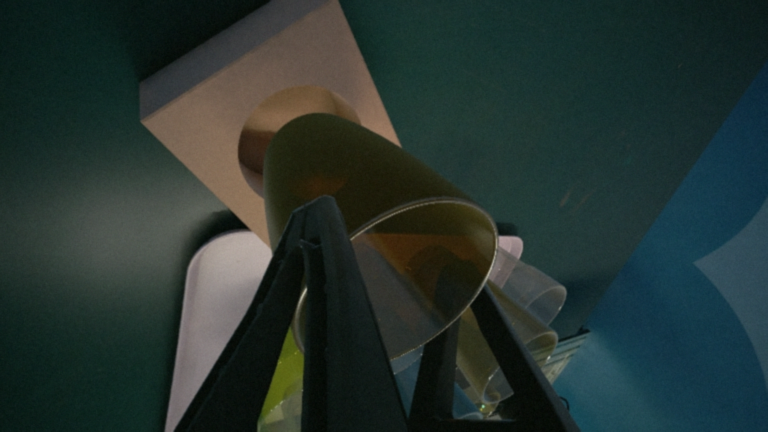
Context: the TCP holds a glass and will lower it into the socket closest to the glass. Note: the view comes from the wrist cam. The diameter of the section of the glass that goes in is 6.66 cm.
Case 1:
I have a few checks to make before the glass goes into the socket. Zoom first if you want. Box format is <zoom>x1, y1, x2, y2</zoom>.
<zoom>80, 0, 470, 390</zoom>
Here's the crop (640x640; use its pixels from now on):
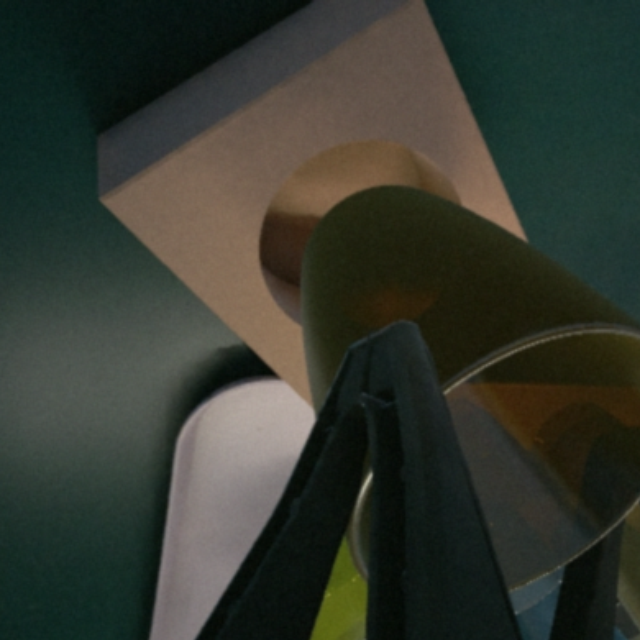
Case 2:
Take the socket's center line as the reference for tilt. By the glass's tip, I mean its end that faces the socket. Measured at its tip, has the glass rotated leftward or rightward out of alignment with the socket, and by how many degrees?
Rightward, 3°
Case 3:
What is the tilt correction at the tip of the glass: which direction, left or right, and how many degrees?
Left, 3°
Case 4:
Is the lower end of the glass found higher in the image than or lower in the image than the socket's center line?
lower
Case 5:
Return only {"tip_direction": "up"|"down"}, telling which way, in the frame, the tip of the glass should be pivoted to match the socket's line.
{"tip_direction": "down"}
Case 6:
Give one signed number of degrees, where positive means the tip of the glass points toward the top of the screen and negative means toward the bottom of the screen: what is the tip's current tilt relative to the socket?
3
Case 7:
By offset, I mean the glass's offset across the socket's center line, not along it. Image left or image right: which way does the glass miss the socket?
Image right
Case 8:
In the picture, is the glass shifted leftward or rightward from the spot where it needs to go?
It's shifted rightward.
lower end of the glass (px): (385, 262)
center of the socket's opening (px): (370, 248)
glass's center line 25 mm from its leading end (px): (412, 302)
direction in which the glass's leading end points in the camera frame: [-0.44, -0.56, 0.70]
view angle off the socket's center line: 29°
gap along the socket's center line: 6.7 mm
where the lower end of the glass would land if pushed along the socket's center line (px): (378, 254)
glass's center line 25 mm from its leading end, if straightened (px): (415, 297)
